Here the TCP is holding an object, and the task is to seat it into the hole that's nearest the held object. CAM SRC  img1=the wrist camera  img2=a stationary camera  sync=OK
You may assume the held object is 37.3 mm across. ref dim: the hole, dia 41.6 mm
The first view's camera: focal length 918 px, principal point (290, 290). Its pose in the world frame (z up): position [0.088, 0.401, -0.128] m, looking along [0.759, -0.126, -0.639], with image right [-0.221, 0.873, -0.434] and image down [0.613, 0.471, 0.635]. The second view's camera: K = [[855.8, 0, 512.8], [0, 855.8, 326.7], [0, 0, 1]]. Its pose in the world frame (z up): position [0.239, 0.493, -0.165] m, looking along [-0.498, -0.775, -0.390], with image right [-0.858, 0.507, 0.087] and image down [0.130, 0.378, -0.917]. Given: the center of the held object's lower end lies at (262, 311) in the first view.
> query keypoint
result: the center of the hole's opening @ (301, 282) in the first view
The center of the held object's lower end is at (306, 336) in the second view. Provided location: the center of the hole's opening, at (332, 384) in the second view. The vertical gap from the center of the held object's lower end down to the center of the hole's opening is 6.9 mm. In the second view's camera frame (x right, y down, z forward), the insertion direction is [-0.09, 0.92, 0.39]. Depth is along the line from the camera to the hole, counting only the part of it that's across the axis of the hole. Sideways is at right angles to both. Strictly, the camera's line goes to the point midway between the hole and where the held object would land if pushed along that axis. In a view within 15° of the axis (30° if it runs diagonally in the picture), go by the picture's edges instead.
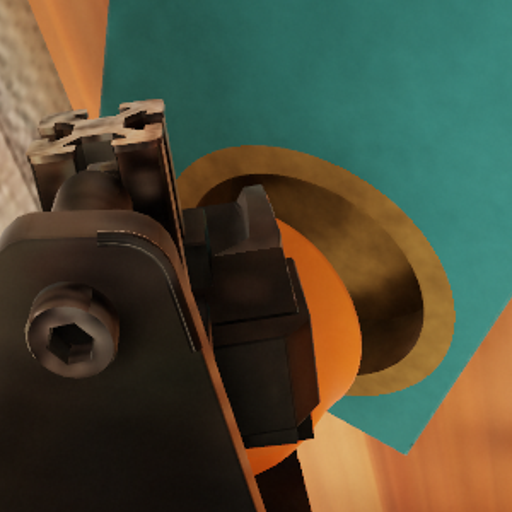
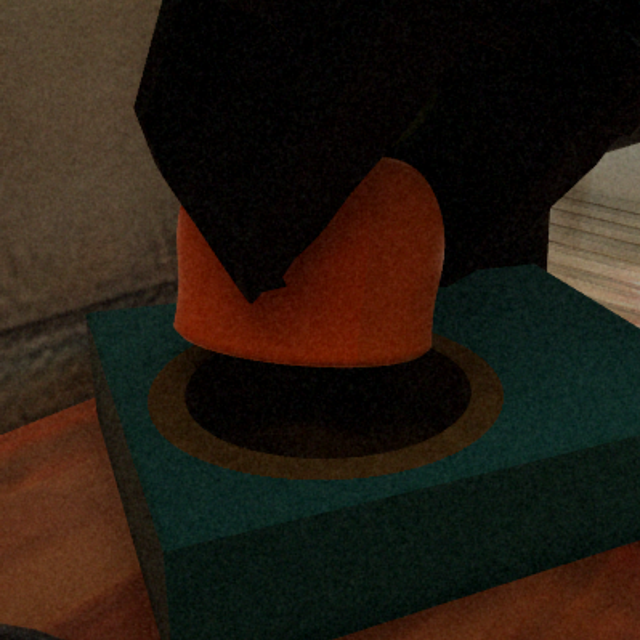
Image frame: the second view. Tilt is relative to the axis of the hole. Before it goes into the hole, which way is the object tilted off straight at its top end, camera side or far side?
Far side

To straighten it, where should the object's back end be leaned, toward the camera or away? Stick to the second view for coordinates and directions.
It should be leaned toward the camera.

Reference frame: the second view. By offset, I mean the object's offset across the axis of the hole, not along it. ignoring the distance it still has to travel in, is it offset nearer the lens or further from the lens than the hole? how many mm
further from the lens, 1.9 mm

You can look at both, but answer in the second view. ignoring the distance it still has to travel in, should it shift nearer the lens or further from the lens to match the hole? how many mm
nearer the lens, 1.9 mm

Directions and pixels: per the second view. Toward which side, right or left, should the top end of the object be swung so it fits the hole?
left
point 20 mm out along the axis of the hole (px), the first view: (243, 367)
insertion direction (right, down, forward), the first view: [0.43, -0.63, 0.64]
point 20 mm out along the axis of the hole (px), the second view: (332, 257)
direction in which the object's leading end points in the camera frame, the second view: [-0.13, 0.98, 0.18]
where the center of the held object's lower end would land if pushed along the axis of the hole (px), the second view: (307, 378)
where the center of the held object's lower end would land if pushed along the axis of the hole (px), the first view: (281, 284)

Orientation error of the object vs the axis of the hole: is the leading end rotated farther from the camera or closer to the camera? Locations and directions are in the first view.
farther

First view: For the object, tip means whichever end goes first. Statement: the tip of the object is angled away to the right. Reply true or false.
true

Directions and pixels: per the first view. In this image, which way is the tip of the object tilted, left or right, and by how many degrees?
Right, 11 degrees
